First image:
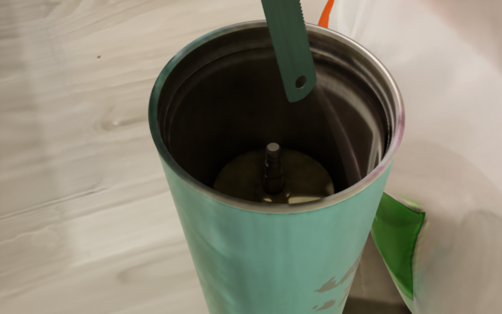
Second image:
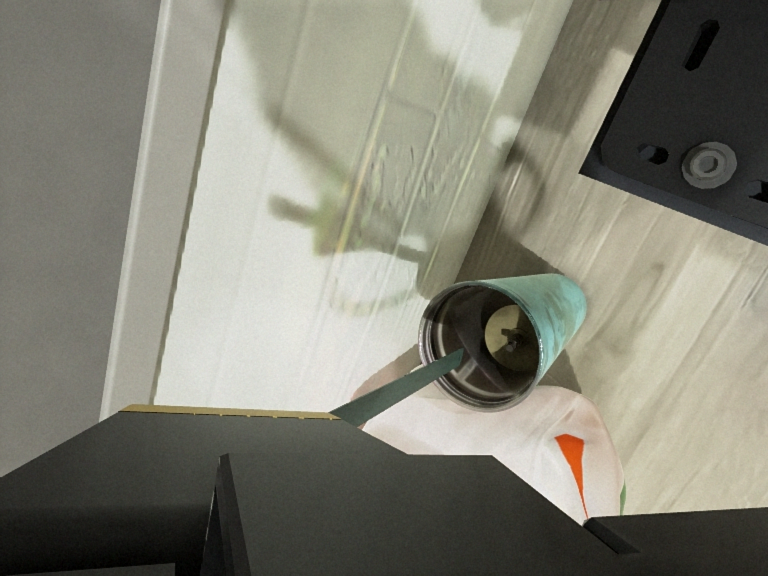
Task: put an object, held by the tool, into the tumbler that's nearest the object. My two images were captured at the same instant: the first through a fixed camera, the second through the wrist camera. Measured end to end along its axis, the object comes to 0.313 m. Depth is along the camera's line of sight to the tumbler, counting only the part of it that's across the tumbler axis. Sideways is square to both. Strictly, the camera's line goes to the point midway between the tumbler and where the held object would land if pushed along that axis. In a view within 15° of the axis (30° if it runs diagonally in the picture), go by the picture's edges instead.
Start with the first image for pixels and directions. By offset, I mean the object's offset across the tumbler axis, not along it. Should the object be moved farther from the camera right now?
Yes

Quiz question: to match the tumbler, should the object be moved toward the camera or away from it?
Away from it

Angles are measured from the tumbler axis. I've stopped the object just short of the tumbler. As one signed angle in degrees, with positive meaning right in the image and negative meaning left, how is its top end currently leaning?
-13°

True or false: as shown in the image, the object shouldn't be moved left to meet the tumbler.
False

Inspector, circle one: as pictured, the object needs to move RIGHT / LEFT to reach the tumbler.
Left

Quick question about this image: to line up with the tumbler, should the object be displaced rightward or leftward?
It should be displaced leftward.
